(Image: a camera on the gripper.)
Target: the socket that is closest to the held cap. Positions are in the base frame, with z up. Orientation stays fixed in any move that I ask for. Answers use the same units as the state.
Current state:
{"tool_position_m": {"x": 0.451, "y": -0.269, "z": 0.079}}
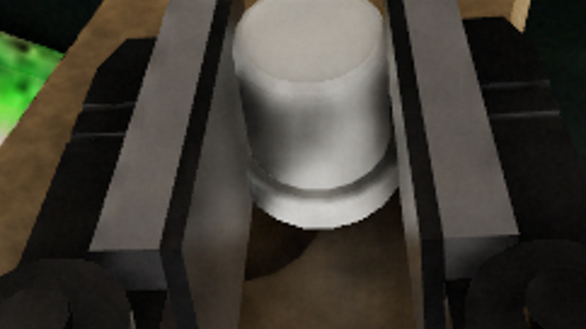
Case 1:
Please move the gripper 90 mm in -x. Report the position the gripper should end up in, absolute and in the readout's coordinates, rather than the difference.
{"x": 0.361, "y": -0.269, "z": 0.079}
